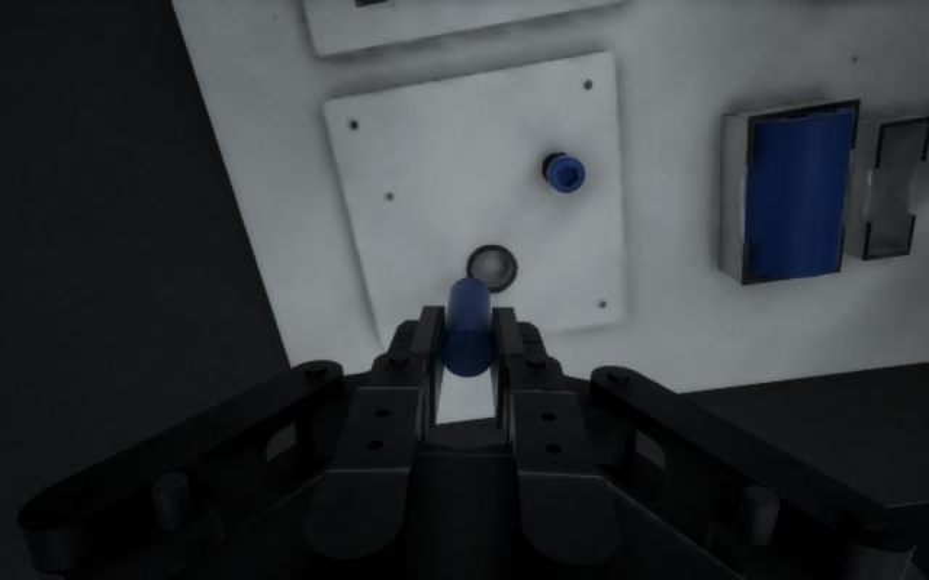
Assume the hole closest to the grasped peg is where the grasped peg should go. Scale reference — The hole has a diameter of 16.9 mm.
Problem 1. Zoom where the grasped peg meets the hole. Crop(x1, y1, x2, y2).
crop(370, 220, 550, 400)
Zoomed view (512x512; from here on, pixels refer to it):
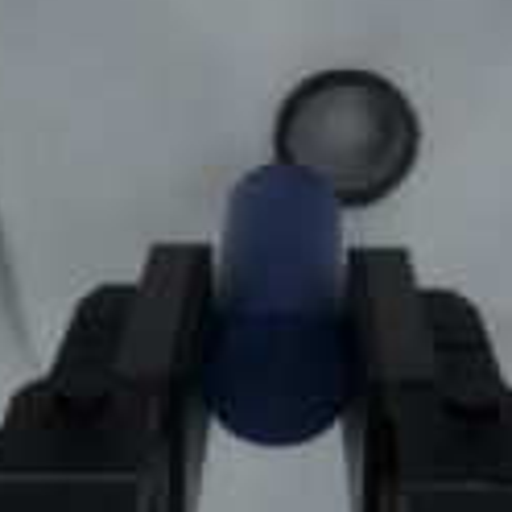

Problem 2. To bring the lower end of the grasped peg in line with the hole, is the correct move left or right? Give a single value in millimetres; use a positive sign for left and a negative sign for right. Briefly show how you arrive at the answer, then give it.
Leading end at (283, 215), hole at (347, 140)
Gap along the axis ≈ 19.1 mm
Pushed straight in, it lands at (283, 169)
Its miss has a component of 65.0 px left
Scale that way ≈ 6.62 px/mm
Offset = 65.0 / 6.62 = 9.8 mm
So: -9.8

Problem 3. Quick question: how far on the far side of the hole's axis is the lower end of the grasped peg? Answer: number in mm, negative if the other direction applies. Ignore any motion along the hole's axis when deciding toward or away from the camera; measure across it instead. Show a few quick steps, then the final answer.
Leading end at (283, 215), hole at (347, 140)
Gap along the axis ≈ 19.1 mm
Pushed straight in, it lands at (283, 169)
Its miss has a component of 25.3 px farther from the camera
Scale that way ≈ 6.25 px/mm
Offset = 25.3 / 6.25 = 4.0 mm
So: 4.0

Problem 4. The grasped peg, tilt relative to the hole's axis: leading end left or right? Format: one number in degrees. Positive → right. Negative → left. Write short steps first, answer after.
Leading end at (283, 215)
30 mm back along its center line: (279, 303)
If it were straight, that would be at (282, 309)
The difference has a component of 2.9 px left
At about 8.39 px/mm, that's 2.9 / 8.39 = 0.3 mm
Its back end leans asin(0.3 / 30) = 1° that way, so its leading end points right
So: 1

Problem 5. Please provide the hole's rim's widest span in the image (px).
114 px

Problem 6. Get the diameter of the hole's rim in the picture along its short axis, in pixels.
106 px

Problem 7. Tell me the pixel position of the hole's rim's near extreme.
(344, 85)

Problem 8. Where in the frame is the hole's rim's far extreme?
(349, 193)

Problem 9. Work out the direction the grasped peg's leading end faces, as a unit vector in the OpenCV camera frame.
[0.03, -0.34, 0.94]

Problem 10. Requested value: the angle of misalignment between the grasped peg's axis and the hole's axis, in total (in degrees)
2 degrees
